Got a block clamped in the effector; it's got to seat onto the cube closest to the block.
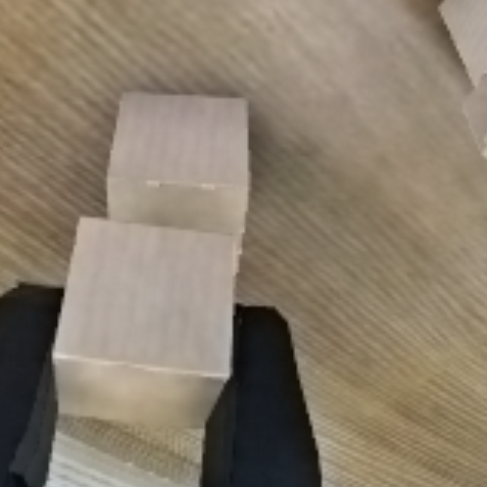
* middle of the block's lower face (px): [151, 263]
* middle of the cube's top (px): [175, 231]
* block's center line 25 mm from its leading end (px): [137, 377]
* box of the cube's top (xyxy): [105, 179, 251, 276]
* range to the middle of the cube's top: 15.3 cm
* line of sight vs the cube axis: 49°
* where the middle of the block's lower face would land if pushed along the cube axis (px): [156, 213]
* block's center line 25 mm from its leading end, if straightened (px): [137, 371]
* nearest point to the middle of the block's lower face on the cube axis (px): [171, 281]
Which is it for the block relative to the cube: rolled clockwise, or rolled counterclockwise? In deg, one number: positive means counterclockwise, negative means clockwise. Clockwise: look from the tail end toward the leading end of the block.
-6
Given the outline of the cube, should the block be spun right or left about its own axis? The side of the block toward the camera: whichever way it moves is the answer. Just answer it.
left
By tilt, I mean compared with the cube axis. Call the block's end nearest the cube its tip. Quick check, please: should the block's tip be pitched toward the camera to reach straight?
No
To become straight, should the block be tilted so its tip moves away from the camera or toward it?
It should be tilted so its tip moves away from the camera.
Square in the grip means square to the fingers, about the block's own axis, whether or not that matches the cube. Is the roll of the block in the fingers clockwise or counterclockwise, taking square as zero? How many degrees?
clockwise, 1°
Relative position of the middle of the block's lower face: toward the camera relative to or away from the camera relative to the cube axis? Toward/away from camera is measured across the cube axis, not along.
toward
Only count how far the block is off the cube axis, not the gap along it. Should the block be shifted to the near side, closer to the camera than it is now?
No
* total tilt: 7°
